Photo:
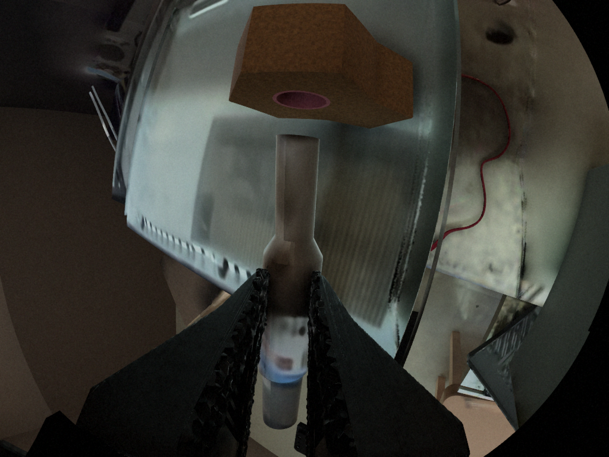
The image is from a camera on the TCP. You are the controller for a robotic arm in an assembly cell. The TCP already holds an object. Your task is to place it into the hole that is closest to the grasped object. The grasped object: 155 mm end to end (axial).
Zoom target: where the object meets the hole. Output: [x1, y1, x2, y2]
[170, 20, 430, 280]
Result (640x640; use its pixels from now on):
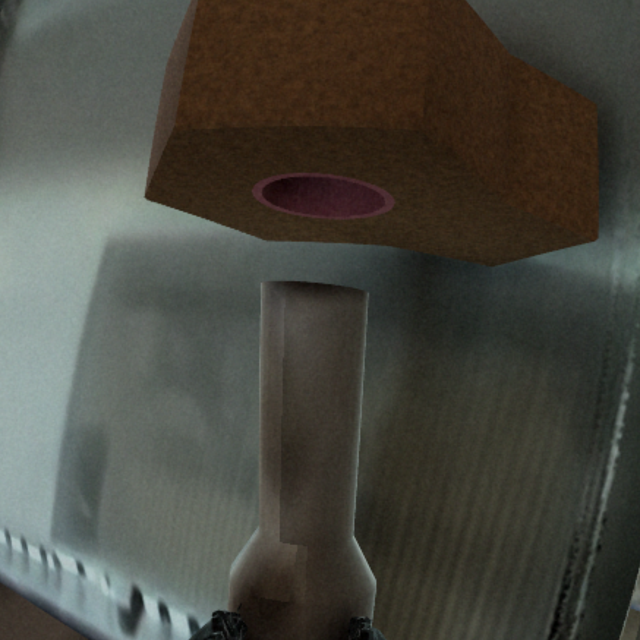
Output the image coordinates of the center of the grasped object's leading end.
(315, 285)
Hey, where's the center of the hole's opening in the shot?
(323, 197)
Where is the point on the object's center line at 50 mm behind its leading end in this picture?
(290, 593)
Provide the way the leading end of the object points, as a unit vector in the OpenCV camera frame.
[0.09, -0.97, -0.22]
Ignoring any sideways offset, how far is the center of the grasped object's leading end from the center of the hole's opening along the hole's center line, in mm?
15.5 mm
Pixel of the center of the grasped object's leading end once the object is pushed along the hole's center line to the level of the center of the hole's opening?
(323, 193)
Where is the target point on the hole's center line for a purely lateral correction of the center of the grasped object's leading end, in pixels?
(315, 288)
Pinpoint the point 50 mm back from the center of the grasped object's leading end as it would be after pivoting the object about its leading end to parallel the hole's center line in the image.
(290, 601)
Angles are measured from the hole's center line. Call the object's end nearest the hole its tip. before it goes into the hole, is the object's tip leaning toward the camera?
yes
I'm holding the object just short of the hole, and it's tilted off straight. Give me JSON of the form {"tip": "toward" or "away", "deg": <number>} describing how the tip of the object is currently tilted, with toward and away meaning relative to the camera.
{"tip": "toward", "deg": 5}
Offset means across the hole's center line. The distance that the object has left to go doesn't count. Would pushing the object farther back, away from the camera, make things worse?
No
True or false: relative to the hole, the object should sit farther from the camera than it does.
True
